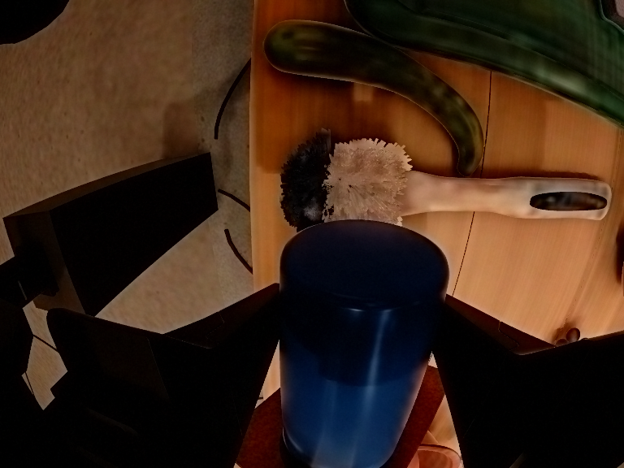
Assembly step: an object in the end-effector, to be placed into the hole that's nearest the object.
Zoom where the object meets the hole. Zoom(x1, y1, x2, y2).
zoom(160, 98, 530, 468)
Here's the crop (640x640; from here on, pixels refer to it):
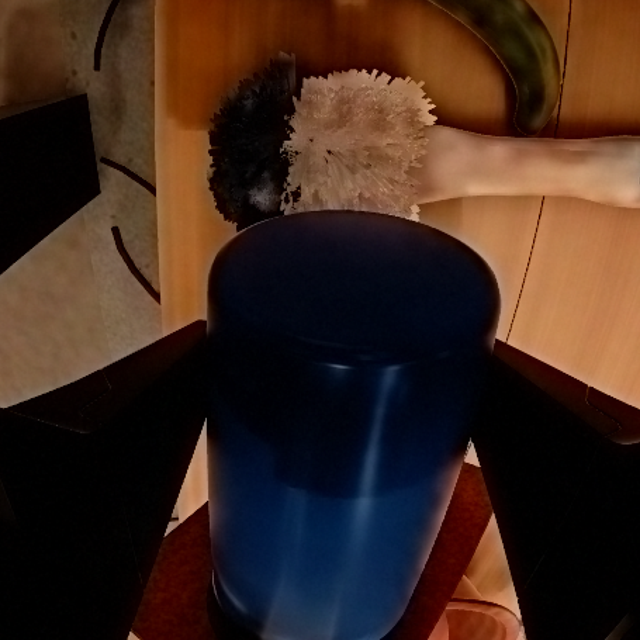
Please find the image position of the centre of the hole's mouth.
(302, 595)
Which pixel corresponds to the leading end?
(313, 571)
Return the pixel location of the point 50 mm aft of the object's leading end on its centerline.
(330, 473)
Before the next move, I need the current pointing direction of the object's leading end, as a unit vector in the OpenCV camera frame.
[-0.01, 0.91, 0.42]
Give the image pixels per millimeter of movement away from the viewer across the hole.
2.5
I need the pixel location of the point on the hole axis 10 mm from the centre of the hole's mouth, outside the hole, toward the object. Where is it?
(303, 581)
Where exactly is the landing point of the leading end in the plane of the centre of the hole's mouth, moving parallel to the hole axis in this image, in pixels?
(310, 595)
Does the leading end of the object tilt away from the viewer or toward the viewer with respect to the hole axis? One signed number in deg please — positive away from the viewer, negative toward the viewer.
3
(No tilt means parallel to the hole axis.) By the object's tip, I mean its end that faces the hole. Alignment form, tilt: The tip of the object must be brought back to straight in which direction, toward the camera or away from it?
The tip must be brought back 3° toward the camera.
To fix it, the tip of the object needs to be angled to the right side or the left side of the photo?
It needs to be angled to the right side.
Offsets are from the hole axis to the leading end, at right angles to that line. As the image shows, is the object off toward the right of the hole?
Yes
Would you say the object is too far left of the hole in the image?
No
